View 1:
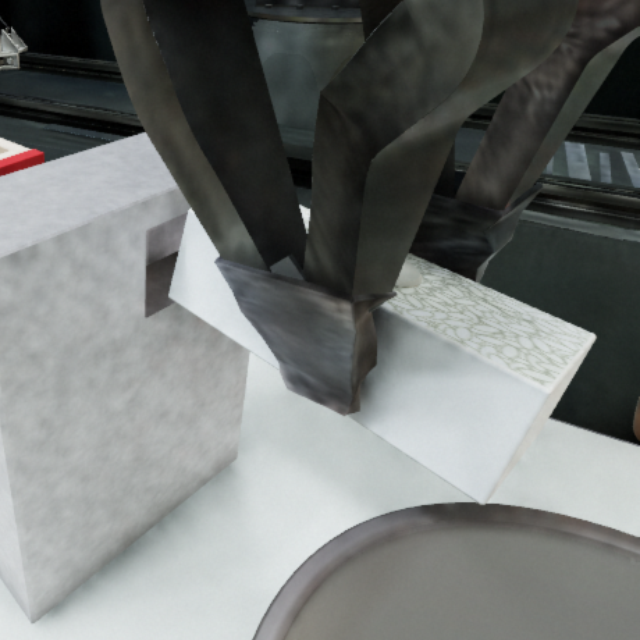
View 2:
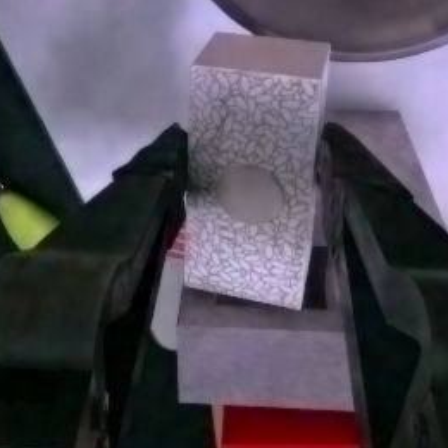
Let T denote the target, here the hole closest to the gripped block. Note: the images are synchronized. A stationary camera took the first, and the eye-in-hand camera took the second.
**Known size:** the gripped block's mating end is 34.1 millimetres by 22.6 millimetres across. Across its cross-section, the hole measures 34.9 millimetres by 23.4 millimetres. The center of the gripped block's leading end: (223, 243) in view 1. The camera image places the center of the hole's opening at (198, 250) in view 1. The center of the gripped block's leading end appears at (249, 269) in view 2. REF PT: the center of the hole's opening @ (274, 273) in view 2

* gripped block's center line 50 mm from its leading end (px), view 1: (425, 348)
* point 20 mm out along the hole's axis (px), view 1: (267, 284)
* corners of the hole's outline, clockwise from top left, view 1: (145, 230), (249, 185), (241, 266), (145, 318)
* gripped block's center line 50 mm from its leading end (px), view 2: (254, 122)
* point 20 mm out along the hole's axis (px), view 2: (277, 221)
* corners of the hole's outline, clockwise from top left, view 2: (217, 242), (328, 246), (338, 310), (212, 304)
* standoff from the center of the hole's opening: 1.3 mm
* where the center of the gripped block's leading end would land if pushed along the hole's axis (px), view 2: (249, 272)
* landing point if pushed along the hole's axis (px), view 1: (219, 241)
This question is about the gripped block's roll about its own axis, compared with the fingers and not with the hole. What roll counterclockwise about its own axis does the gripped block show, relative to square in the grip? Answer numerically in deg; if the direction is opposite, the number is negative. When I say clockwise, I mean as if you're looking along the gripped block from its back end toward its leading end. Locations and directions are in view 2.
-11
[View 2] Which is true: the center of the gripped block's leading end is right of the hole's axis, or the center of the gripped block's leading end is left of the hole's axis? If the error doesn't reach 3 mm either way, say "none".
left
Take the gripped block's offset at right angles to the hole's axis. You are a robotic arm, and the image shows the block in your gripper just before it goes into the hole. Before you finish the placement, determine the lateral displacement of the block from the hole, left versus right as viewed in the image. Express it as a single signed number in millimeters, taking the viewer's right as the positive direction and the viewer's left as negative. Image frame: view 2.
-7.5 mm
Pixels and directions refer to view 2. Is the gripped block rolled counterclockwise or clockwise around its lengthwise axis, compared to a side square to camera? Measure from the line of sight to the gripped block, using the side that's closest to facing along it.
clockwise
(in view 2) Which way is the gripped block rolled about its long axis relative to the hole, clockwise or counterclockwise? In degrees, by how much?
clockwise, 12°
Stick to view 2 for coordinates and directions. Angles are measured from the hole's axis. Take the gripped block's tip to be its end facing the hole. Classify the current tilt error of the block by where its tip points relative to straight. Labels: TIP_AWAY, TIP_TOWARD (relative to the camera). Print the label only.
TIP_TOWARD
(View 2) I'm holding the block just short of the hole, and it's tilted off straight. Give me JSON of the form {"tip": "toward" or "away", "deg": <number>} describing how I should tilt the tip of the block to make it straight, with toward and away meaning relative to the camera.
{"tip": "away", "deg": 3}
